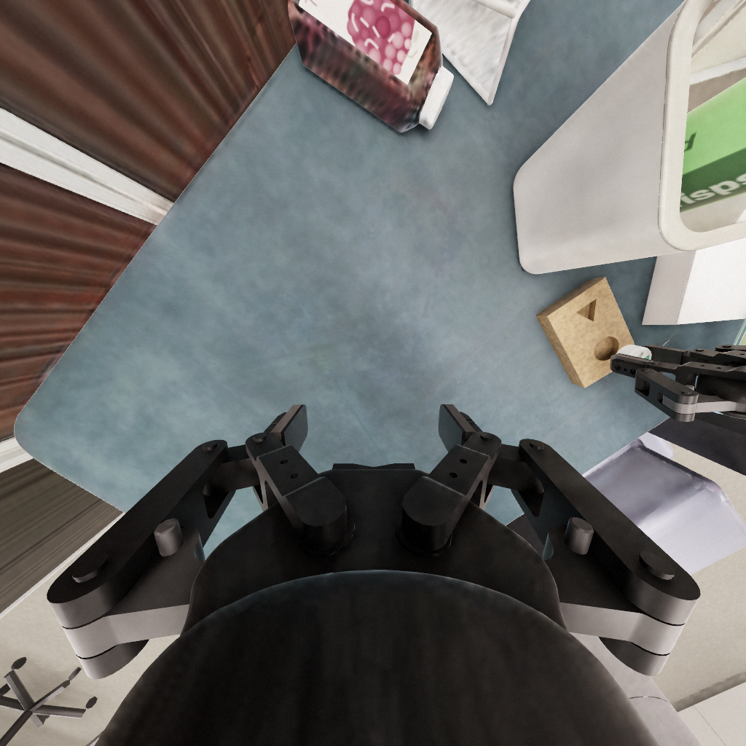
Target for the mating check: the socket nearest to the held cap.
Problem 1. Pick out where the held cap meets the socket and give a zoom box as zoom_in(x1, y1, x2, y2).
zoom_in(570, 310, 670, 410)
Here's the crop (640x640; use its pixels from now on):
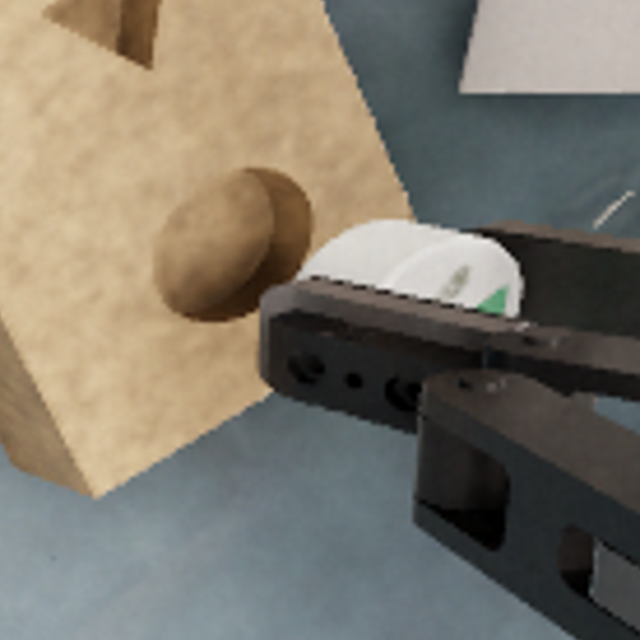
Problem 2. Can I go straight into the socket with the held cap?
Not yet. Tilt the held cap's back end 3 degrees up in the image and 4 degrees toward the camera, pivoting on its leading end. Shift the held cap 6 mm up in the image and 5 mm away from the camera. Then push it straight in.
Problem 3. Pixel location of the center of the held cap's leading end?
[358, 299]
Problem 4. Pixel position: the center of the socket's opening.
[232, 246]
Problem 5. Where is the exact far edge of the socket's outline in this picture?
[305, 259]
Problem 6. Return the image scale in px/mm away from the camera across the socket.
4.5
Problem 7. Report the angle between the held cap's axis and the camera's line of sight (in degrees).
53
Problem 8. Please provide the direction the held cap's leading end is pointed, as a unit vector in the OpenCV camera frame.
[-0.06, -0.33, 0.94]
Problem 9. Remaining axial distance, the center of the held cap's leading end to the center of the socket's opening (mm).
32 mm
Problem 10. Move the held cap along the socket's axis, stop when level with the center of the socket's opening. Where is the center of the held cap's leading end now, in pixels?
[197, 268]
